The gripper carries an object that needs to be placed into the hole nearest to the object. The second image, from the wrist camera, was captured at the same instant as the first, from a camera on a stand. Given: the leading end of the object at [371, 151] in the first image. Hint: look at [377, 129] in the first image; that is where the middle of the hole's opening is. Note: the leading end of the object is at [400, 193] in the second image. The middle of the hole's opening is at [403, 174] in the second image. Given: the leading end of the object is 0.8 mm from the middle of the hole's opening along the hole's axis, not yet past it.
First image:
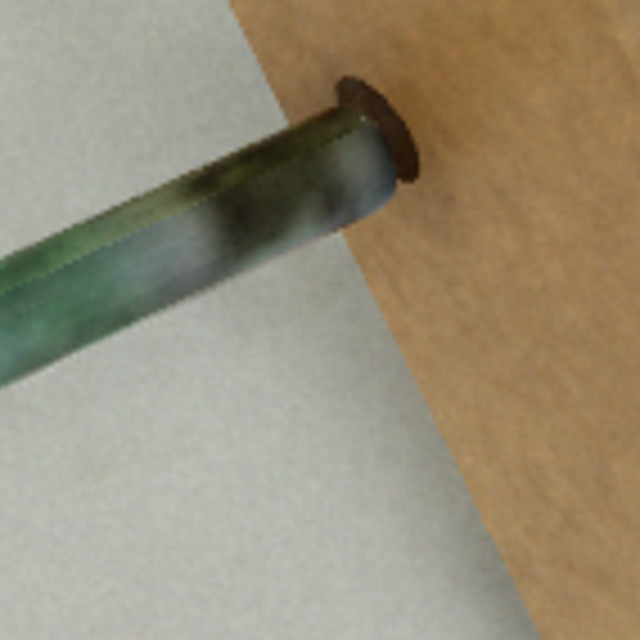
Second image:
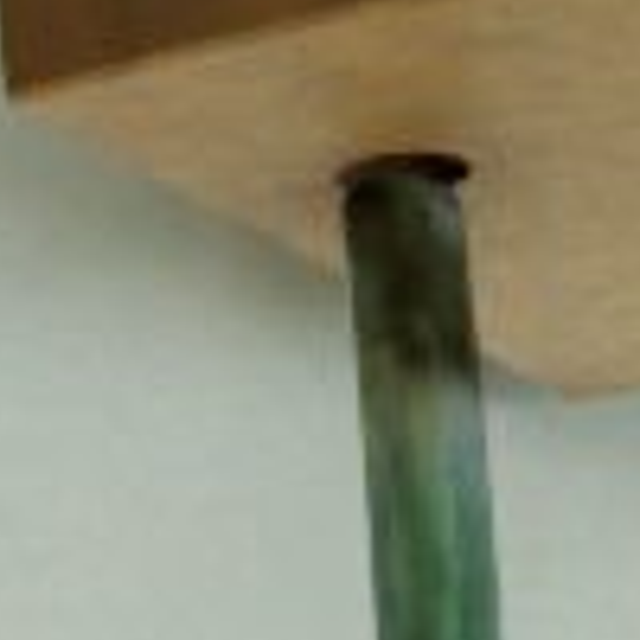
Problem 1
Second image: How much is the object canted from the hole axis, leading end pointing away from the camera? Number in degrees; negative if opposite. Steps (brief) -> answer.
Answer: If it were straight, the object would be seen about 71° from end-on
It's seen about 59° from end-on
Its back end leans 71 - 59 = 12° closer to the camera, so its leading end points farther from the camera
=> 12

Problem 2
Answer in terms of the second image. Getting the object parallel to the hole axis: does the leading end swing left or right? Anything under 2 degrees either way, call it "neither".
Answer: neither

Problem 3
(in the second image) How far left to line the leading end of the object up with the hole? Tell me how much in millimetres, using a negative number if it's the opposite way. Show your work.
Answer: Leading end at [400, 193], hole at [403, 174]
Gap along the axis ≈ 0.8 mm
Pushed straight in, it lands at [399, 183]
Its miss has a component of 5.2 px left
Scale that way ≈ 14.79 px/mm
Offset = 5.2 / 14.79 = 0.4 mm
=> -0.4

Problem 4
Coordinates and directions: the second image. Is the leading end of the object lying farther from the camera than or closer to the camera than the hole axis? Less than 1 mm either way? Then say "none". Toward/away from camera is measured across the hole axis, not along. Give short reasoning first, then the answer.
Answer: The second image: leading end at [400, 193], hole at [403, 174]
The first image: leading end at [371, 151], hole at [377, 129]
Let g be the gap along the axis, d the offset away from the second image's camera, and s the offset to the right in the second image
s ≈ -0.4 mm
In the second image it looks 1.3 mm out along the axis: 0.94 g + 0.33 d = 1.3
In the first image it looks 1.0 mm across the axis (down is positive): 0.7 d + 0.71 s = 1.0
Solving: g = 0.7 mm, d = 1.8 mm
=> Farther
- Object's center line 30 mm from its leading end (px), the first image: [35, 307]
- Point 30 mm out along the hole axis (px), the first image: [58, 356]
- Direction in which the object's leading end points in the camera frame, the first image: [0.75, -0.37, 0.55]
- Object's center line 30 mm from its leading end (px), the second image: [431, 580]
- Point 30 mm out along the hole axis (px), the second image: [447, 590]
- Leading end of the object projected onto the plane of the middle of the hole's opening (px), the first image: [378, 146]

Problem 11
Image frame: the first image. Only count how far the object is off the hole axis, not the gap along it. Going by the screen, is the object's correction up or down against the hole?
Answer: The correction is up on the screen.

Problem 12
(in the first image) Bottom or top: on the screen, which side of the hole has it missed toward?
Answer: bottom
